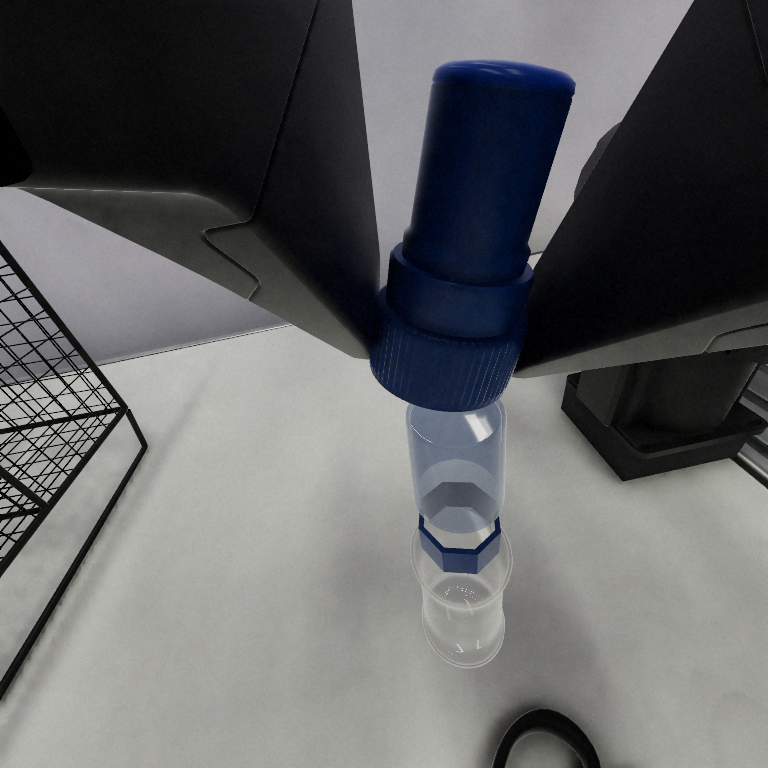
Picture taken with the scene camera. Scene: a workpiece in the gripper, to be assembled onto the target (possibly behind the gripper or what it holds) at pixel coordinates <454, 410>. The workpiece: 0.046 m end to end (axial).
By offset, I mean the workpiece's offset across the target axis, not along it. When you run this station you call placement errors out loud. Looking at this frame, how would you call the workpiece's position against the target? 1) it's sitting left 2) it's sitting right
1
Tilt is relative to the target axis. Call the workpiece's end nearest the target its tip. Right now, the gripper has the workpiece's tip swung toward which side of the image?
Left
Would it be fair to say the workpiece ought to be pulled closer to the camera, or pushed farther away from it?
pulled
